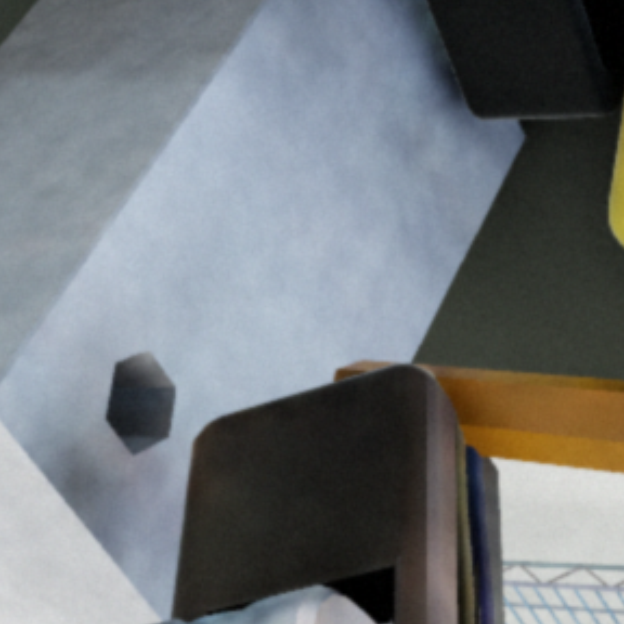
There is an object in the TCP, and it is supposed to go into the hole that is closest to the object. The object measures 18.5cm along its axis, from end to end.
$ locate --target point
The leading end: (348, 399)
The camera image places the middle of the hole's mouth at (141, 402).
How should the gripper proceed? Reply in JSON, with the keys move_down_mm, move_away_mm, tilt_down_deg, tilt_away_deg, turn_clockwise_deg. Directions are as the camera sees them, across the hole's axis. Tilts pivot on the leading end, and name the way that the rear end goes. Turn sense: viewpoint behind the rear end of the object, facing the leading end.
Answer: {"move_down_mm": 0.1, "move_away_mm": 4.7, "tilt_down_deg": -5, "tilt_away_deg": 3, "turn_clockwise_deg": 0}
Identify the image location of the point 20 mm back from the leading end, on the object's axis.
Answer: (550, 418)
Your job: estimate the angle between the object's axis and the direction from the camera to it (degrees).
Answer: 52°
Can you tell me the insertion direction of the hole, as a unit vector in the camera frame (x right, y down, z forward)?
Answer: [-0.74, 0.05, 0.68]
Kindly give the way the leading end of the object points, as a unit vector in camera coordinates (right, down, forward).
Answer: [-0.70, -0.04, 0.71]
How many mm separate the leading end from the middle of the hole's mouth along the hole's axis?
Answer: 29.0 mm
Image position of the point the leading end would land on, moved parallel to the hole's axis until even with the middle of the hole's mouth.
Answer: (108, 401)
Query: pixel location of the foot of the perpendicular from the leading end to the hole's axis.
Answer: (379, 400)
